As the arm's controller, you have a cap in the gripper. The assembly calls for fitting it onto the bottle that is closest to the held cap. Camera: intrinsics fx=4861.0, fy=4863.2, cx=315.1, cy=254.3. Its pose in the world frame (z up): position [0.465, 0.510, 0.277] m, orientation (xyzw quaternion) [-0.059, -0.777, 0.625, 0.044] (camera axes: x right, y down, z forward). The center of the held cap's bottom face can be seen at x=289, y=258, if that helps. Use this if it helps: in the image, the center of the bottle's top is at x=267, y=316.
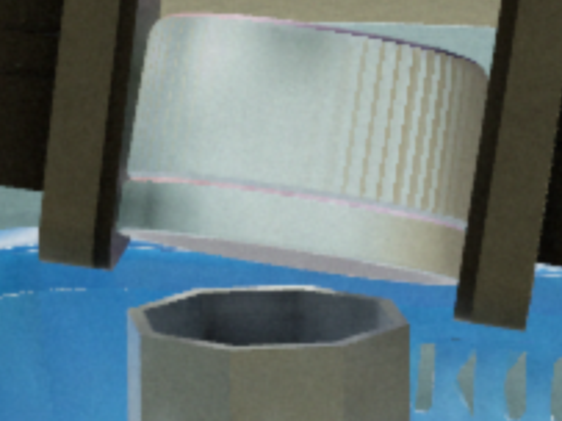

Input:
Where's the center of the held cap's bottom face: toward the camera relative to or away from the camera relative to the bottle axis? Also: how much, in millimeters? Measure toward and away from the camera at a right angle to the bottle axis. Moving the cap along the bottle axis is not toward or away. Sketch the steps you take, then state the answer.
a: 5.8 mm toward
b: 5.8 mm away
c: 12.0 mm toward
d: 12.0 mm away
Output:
Bottom at x=289, y=258, bottle at x=267, y=316
Gap along the axis ≈ 6.8 mm
Pushed straight on, it lands at x=289, y=330
Its miss has a component of 14.4 px toward the camera
Scale that way ≈ 2.49 px/mm
Offset = 14.4 / 2.49 = 5.8 mm
So: a

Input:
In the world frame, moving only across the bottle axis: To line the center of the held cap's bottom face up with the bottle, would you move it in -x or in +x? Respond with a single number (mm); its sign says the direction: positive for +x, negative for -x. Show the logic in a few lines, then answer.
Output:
Move right ≈ -2.1 mm, along [-0.99, 0.14, 0.00]
Move away from the camera ≈ 5.8 mm, along [-0.14, -0.99, 0.00]
x: -2.1 × -0.99 + 5.8 × -0.14 = 1.3 mm
So: 1.3

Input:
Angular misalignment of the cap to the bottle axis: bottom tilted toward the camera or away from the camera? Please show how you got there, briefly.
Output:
If it were straight, the cap would be seen about 77° from end-on
It's seen about 93° from end-on
Its top leans 93 - 77 = 16° away from the camera, so its bottom points toward the camera
So: Toward

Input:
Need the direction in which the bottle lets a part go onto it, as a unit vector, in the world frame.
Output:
[0.00, 0.00, -1.00]

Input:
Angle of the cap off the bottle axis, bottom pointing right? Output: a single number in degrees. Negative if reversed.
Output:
-9

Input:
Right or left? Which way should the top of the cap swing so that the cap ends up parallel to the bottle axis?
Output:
Left

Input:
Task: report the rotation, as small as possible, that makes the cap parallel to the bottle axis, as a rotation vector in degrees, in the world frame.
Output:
[-14, 11, 0]

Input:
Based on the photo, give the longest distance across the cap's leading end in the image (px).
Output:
353

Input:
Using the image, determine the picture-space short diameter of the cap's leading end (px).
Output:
19

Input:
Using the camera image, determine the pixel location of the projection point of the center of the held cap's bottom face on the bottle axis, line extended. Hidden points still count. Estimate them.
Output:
x=266, y=244

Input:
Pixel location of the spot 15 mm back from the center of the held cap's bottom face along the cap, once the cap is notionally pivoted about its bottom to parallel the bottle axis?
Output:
x=288, y=97

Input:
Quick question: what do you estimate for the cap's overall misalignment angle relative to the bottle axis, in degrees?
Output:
18
